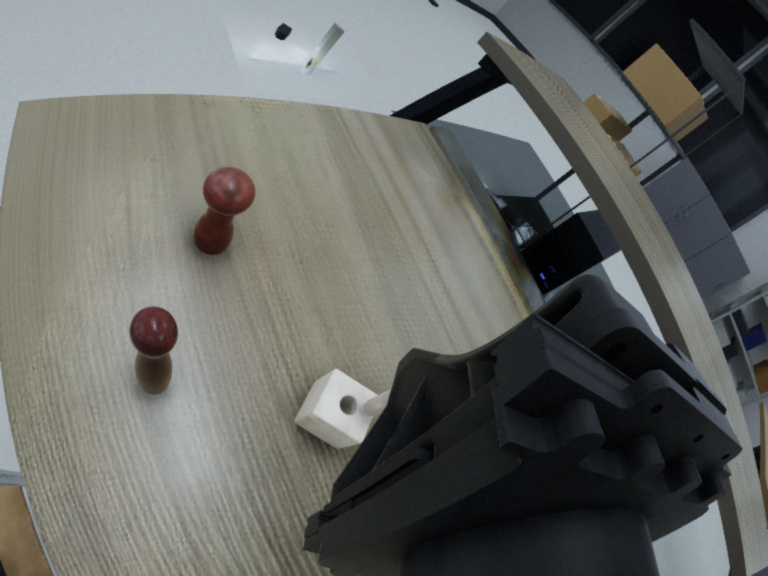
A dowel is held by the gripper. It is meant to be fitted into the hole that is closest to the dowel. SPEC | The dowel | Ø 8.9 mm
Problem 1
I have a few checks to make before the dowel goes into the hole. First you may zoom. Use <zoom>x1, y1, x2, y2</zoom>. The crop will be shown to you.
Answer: <zoom>320, 360, 420, 460</zoom>
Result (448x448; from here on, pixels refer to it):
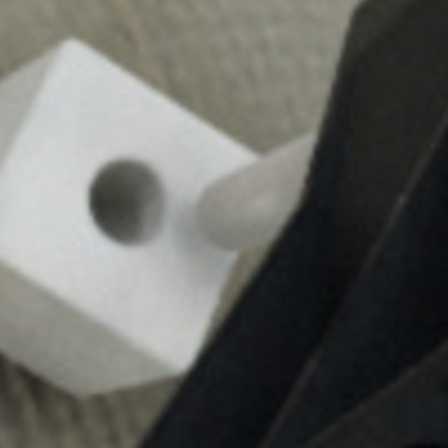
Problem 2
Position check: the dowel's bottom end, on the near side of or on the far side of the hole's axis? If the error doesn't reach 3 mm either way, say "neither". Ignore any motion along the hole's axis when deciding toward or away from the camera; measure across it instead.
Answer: far side
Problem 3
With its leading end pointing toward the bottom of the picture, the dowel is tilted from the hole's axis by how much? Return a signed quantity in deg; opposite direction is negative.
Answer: 1
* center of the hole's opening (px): (131, 201)
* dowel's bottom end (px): (229, 215)
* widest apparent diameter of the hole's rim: 91 px
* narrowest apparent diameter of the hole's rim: 78 px
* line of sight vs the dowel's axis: 30 degrees
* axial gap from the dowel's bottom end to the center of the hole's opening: 2.9 mm
